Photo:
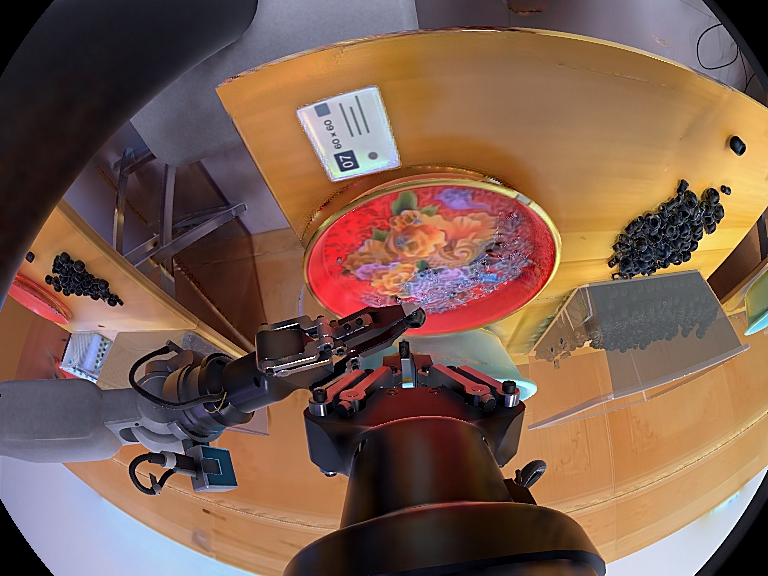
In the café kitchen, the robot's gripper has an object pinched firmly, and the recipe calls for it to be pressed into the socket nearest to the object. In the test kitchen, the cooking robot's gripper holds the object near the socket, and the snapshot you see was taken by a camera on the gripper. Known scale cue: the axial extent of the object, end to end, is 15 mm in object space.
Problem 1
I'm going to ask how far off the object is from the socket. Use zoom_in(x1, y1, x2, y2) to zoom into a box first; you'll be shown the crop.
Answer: zoom_in(350, 280, 450, 380)
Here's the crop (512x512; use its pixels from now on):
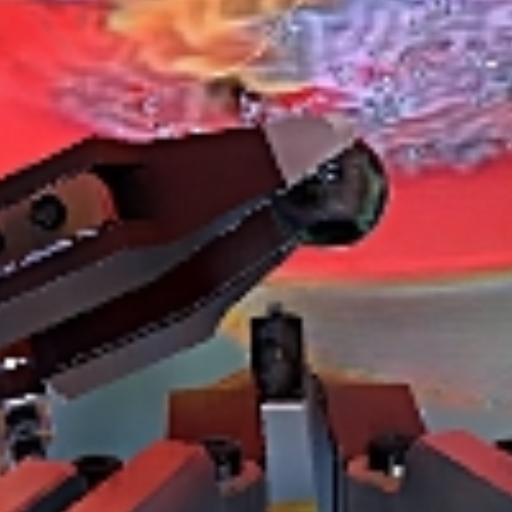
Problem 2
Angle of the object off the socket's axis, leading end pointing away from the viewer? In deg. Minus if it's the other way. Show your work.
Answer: If it were straight, the object would be seen about 68° from end-on
It's seen about 81° from end-on
Its back end leans 81 - 68 = 13° away from the viewer, so its leading end points toward the viewer
=> -13
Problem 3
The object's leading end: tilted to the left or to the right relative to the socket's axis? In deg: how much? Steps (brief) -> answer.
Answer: Leading end at [275, 305]
10 mm back along its center line: [278, 370]
If it were straight, that would be at [277, 367]
The difference has a component of 0.1 px to the right
At about 6.74 px/mm, that's 0.1 / 6.74 = 0.0 mm
Its back end leans asin(0.0 / 10) = 0° that way
=> 0°
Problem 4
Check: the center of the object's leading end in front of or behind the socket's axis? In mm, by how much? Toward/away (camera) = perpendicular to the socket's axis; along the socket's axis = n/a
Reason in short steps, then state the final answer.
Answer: Leading end at [275, 305], socket at [331, 232]
Gap along the axis ≈ 7.1 mm
Pushed straight in, it lands at [274, 262]
Its miss has a component of 26.7 px away from the viewer
Scale that way ≈ 2.72 px/mm
Offset = 26.7 / 2.72 = 9.8 mm
=> Behind, 9.8 mm
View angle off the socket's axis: 65°
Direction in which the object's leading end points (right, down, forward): [-0.03, -0.94, 0.33]
